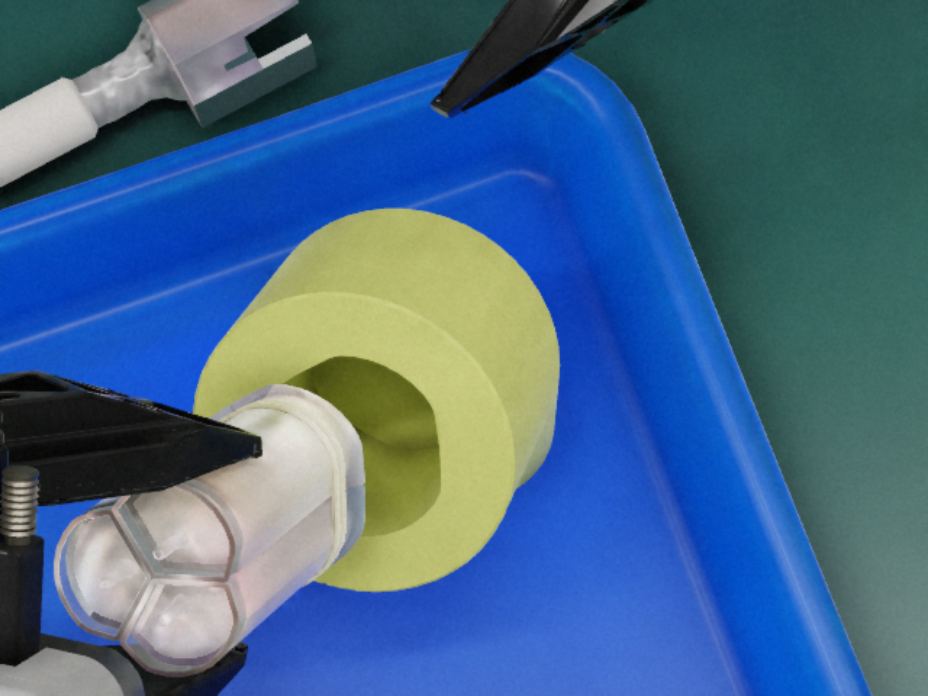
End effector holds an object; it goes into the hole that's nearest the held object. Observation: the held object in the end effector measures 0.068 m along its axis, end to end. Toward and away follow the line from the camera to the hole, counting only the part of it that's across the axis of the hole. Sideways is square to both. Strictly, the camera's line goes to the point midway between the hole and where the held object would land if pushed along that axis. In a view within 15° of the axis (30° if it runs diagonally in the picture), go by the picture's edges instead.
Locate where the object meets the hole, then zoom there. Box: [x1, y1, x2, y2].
[10, 126, 580, 696]
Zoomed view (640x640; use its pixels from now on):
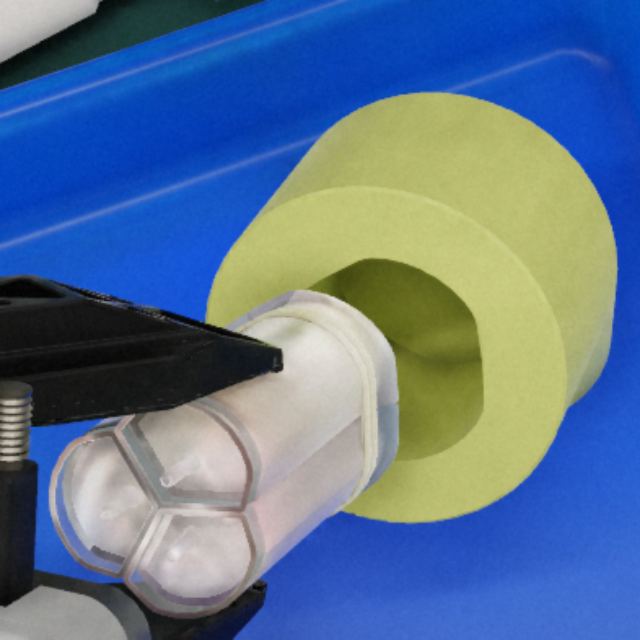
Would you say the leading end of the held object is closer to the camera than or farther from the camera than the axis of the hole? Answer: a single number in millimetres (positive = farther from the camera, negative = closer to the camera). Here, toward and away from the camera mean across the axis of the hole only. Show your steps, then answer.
Leading end at [301, 397], hole at [382, 361]
Gap along the axis ≈ 8.5 mm
Pushed straight in, it lands at [316, 375]
Its miss has a component of 47.4 px farther from the camera
Scale that way ≈ 4.86 px/mm
Offset = 47.4 / 4.86 = 9.8 mm
Answer: 9.8
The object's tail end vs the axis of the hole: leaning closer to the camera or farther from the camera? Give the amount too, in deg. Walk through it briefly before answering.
Leading end at [301, 397]
50 mm back along its center line: [193, 481]
If it were straight, that would be at [204, 546]
The difference has a component of 44.6 px closer to the camera
At about 5.25 px/mm, that's 44.6 / 5.25 = 8.5 mm
Its tail end leans asin(8.5 / 50) = 10° that way, so its leading end points farther from the camera
Answer: 10° closer
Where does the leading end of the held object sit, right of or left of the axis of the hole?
left
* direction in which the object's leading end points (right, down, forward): [0.26, -0.20, 0.95]
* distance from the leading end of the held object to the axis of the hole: 12.8 mm
